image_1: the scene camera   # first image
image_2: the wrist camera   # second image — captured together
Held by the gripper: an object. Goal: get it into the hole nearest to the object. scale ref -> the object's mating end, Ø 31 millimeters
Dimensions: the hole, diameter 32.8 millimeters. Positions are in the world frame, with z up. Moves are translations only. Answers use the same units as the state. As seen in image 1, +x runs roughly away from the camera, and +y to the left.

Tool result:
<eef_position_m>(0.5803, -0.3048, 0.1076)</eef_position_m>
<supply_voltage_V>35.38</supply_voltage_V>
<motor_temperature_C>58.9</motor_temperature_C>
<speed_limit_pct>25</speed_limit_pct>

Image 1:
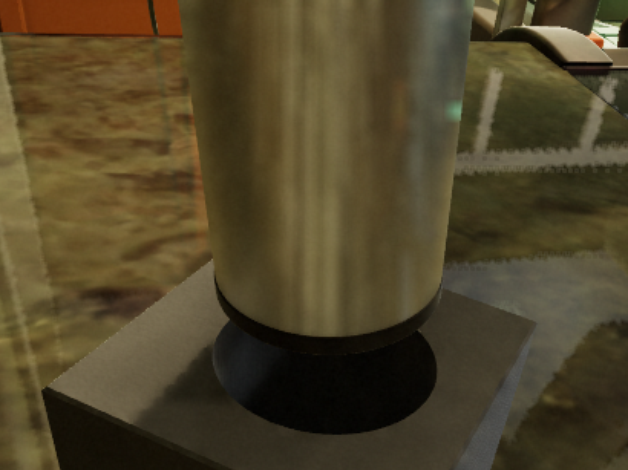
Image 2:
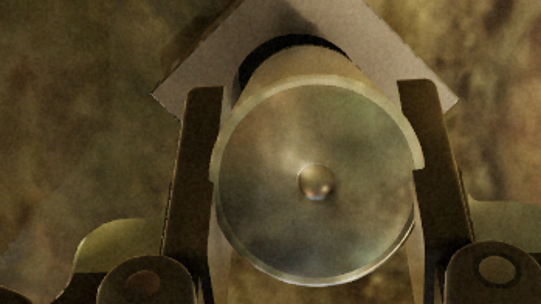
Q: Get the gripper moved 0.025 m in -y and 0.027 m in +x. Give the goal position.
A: (0.6073, -0.3298, 0.1076)
